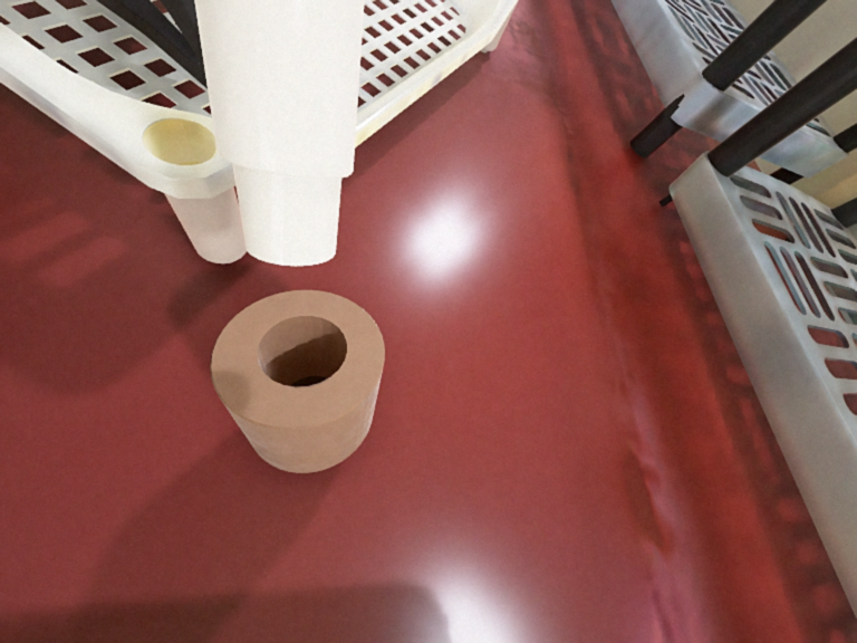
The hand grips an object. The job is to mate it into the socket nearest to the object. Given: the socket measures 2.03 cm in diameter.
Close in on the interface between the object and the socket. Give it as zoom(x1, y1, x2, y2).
zoom(110, 0, 630, 520)
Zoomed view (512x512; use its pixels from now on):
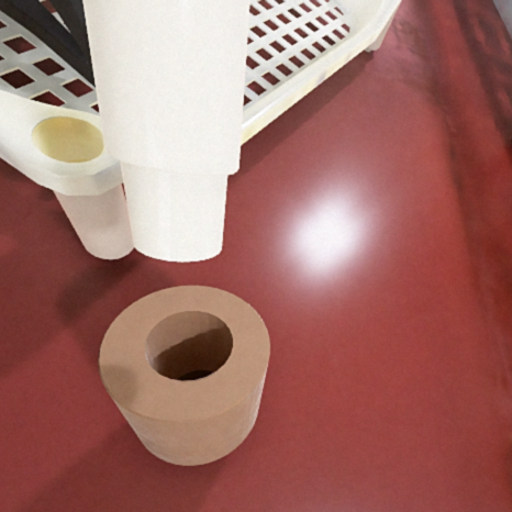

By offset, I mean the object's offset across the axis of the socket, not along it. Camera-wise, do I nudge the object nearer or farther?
nearer

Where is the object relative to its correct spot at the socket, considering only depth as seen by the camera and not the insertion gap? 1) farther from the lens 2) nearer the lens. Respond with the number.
1

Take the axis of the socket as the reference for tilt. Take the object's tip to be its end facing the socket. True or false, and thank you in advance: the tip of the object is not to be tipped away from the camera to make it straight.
False

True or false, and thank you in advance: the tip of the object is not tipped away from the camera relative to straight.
True
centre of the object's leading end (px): (179, 244)
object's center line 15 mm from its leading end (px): (176, 153)
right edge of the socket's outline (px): (232, 336)
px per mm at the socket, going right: 4.3
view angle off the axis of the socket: 33 deg
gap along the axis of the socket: 2.9 cm
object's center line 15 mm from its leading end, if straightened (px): (168, 163)
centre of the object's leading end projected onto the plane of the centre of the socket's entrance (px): (192, 334)
